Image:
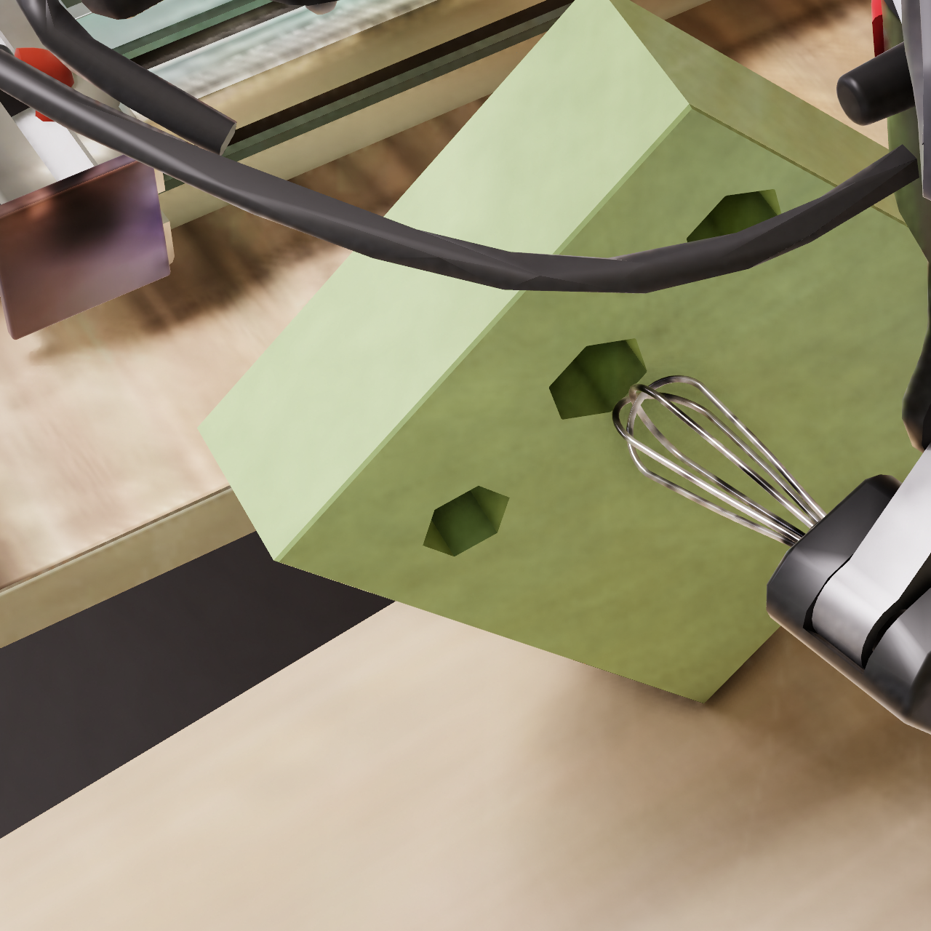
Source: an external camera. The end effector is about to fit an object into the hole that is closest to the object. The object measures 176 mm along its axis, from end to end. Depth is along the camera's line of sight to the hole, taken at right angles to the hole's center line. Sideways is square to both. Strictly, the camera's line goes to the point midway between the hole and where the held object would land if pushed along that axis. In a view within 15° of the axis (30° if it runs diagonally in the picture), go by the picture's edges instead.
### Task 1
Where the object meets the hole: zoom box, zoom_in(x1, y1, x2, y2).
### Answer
zoom_in(430, 300, 910, 780)
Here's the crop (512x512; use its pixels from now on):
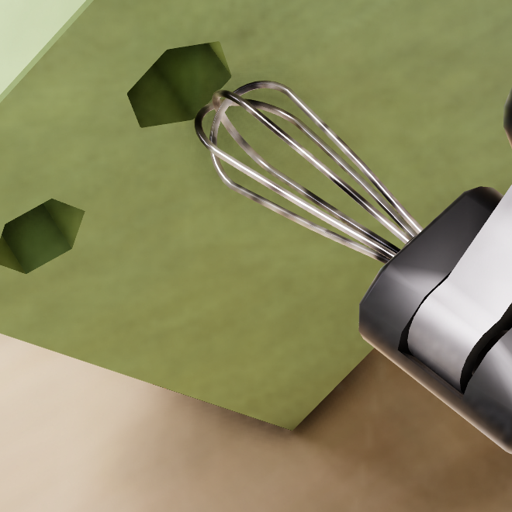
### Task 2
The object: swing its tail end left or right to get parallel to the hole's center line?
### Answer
Left
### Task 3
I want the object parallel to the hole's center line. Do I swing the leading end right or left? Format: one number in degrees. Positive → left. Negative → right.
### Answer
-14.8
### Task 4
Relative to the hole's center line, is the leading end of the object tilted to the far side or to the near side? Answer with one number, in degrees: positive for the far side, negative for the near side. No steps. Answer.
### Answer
1.0
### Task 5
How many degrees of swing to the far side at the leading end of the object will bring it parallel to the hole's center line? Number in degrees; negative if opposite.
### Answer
-1.0
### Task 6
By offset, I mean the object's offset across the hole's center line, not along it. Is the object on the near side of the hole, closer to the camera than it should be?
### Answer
No
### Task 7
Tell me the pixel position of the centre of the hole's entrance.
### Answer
(179, 85)
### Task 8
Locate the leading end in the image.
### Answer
(212, 103)
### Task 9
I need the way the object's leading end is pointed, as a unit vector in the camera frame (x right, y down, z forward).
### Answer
[-0.62, -0.50, 0.60]
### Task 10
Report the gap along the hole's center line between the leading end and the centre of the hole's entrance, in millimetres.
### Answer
4.9
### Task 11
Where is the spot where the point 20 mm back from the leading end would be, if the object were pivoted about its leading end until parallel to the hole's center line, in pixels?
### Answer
(270, 187)
